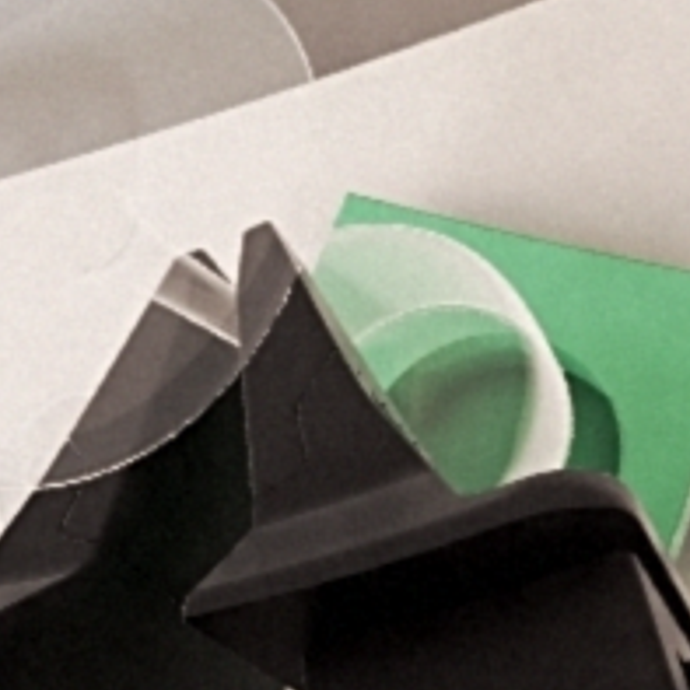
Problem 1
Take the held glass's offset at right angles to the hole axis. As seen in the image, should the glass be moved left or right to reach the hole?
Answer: Right
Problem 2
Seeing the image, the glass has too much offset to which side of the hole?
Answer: The left
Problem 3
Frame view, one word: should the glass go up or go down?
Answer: down
